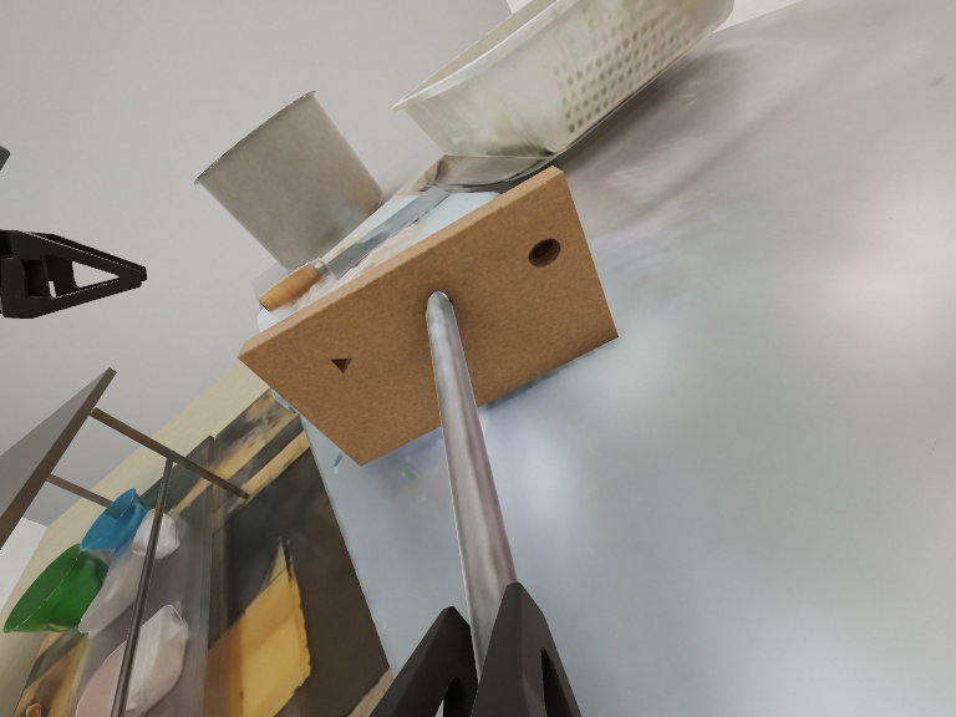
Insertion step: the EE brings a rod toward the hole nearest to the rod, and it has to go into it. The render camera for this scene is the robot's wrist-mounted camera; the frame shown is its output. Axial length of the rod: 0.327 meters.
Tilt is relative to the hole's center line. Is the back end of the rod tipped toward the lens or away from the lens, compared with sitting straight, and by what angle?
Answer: Away from the lens, 10°
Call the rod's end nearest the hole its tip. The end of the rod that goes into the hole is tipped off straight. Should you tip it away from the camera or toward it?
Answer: away
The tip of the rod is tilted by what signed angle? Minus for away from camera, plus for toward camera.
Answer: +10°
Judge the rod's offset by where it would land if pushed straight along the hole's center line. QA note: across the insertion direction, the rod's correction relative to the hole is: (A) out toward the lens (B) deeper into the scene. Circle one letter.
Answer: B
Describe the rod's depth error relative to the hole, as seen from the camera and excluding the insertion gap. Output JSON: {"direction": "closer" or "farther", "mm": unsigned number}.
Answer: {"direction": "closer", "mm": 10}
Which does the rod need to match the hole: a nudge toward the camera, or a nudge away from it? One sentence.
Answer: It needs a nudge away from the camera.
